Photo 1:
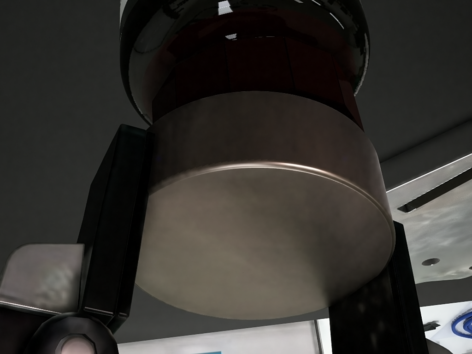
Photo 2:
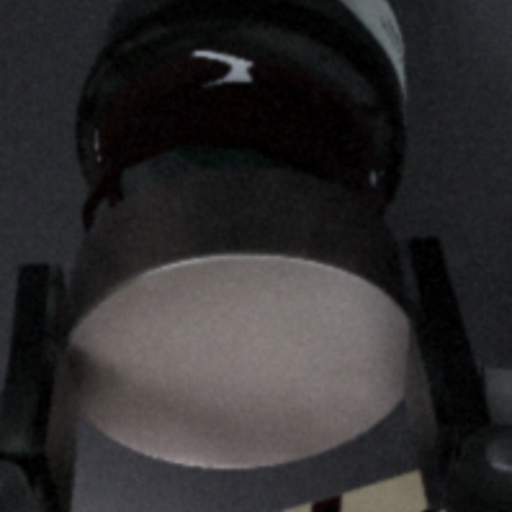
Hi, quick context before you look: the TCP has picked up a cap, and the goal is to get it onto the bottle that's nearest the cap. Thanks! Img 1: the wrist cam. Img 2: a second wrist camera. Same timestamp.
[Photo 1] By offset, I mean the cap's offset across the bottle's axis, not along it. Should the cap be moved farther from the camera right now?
Yes
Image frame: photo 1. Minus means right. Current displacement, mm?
2.5 mm
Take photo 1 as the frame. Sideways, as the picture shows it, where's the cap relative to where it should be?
Too far left
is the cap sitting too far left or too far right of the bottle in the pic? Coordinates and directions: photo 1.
too far left
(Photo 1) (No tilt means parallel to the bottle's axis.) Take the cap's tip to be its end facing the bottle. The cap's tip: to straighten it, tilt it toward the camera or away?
Toward, by 8°.
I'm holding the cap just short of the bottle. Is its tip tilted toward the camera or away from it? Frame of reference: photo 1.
Away from the camera.
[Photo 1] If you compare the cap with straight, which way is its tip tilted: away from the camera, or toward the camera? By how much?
Away from the camera, 8 degrees
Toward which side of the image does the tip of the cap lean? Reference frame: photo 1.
Right
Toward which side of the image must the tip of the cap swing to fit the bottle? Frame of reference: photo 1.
Left
